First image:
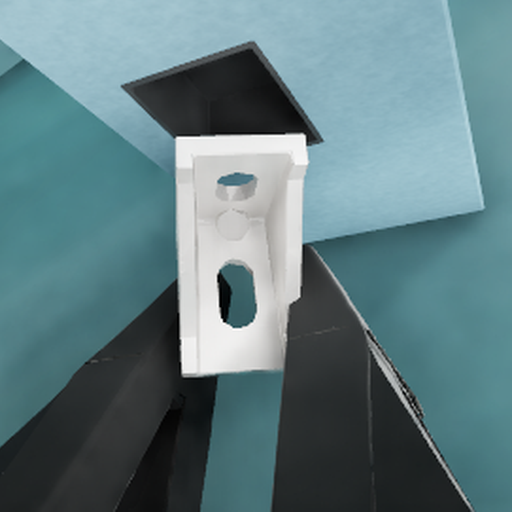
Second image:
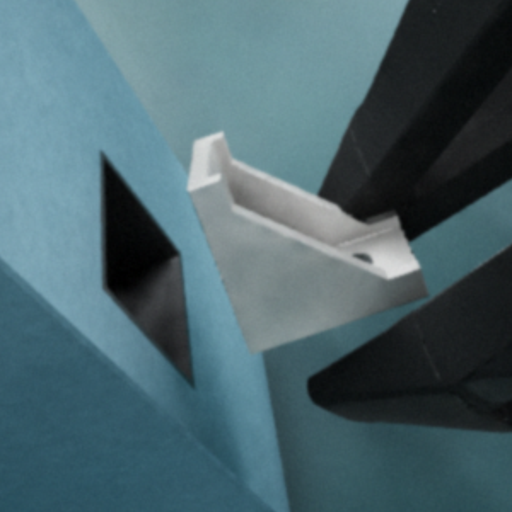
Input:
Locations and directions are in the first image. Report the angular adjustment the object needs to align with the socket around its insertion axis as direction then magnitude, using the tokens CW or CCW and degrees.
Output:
CCW 28

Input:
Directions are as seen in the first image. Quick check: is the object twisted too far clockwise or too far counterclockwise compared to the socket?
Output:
clockwise

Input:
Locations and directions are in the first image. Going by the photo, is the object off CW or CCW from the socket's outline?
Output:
It's off 28° CW.

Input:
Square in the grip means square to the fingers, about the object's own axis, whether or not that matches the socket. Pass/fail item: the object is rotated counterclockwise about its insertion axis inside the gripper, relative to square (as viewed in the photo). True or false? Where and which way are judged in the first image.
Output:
False

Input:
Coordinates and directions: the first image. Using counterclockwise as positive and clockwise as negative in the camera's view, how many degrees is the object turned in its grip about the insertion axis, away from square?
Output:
-29°

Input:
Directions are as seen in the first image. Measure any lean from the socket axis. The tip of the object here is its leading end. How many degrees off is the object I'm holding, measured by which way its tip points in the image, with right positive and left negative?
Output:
-2°

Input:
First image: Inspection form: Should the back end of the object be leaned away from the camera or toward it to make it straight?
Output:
The back end should be leaned 2° toward the camera.

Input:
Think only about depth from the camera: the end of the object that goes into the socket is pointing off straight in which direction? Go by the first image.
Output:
Toward the camera
